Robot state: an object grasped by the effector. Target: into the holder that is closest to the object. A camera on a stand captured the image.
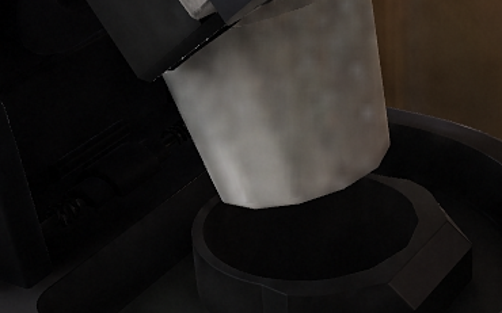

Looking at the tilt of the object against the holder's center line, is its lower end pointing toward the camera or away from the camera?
toward
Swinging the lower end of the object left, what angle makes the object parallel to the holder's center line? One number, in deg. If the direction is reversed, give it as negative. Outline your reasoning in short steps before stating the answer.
Lower end at (303, 169)
30 mm back along its center line: (264, 35)
If it were straight, that would be at (295, 36)
The difference has a component of 31.2 px left
At about 5.06 px/mm, that's 31.2 / 5.06 = 6.2 mm
Its top leans asin(6.2 / 30) = 12° that way, so its lower end points right
Final answer: 12
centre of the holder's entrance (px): (310, 223)
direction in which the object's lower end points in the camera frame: [0.24, 0.89, 0.39]
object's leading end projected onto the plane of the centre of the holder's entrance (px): (306, 223)
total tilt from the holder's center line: 14°
